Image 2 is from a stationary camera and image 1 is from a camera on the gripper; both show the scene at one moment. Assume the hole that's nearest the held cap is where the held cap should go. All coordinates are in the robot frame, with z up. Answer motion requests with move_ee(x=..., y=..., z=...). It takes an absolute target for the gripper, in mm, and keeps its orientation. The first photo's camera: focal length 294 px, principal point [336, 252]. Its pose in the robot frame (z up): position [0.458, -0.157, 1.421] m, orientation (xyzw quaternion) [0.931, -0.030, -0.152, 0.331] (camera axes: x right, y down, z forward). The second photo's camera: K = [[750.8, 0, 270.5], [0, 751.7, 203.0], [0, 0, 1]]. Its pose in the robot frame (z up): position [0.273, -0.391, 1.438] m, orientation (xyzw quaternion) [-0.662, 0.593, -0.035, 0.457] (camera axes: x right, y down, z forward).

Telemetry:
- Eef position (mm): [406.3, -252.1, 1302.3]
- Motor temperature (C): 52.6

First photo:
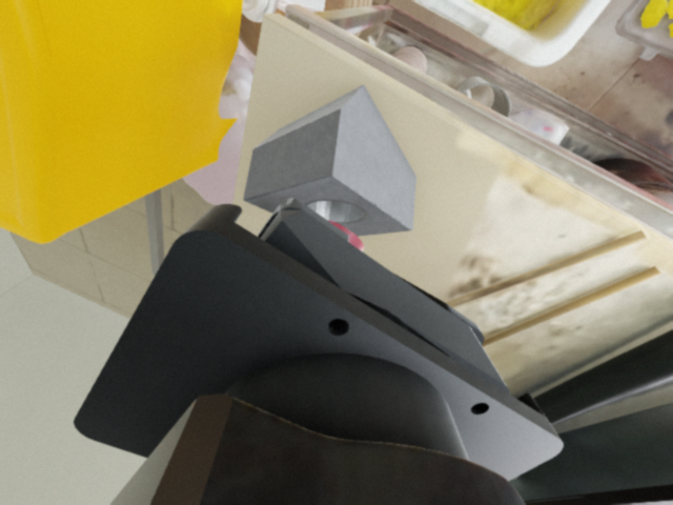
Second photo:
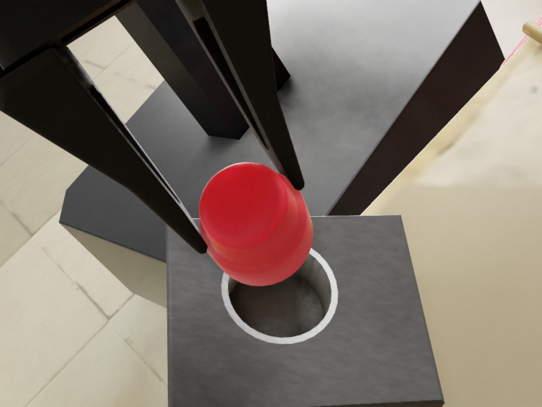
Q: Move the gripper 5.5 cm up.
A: move_ee(x=406.3, y=-252.1, z=1357.3)
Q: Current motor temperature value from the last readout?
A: 52.6 C
